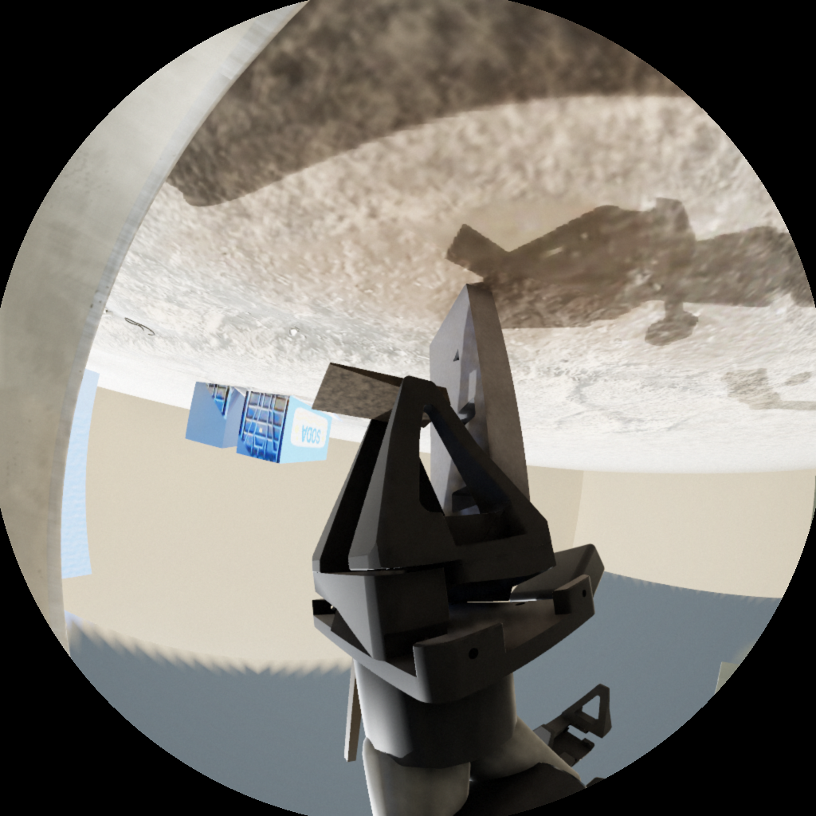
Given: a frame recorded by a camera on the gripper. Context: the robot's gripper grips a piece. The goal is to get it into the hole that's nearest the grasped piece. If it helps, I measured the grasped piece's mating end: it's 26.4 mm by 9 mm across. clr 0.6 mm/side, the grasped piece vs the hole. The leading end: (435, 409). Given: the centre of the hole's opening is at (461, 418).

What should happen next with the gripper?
Tilt the piece's rear end 13 degrees further from the camera, pivoting on its leading end. Turn it 4 degrees clockwise, as seen from its rear end. Move the piece 2.3 mm toward the bottom of the picture and 0.5 mm nearer to the camera. Then slide it straight in.
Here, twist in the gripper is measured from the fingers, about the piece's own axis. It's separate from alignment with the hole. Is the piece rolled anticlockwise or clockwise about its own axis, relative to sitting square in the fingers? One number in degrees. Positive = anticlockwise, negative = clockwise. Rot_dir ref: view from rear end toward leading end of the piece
0
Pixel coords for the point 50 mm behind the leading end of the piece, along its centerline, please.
(334, 390)
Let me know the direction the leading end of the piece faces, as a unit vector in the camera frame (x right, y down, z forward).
[0.88, 0.15, 0.46]
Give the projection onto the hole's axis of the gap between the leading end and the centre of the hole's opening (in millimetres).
14.5 mm
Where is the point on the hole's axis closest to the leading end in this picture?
(434, 413)
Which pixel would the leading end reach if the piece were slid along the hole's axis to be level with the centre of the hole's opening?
(461, 413)
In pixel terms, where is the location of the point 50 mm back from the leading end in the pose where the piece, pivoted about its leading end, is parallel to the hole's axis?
(332, 390)
